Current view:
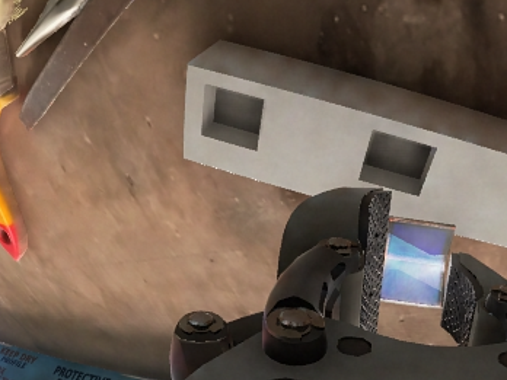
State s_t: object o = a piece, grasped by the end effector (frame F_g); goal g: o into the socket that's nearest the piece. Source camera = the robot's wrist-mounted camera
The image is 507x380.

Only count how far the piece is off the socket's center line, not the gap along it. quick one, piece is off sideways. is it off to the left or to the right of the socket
to the right
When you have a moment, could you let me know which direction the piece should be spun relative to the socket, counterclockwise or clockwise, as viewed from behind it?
Clockwise
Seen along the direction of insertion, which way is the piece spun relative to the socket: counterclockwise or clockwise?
It's spun counterclockwise.
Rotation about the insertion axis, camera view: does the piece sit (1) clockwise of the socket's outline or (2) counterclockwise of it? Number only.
2
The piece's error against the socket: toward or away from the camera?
Away
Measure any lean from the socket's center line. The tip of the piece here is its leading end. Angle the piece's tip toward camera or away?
away
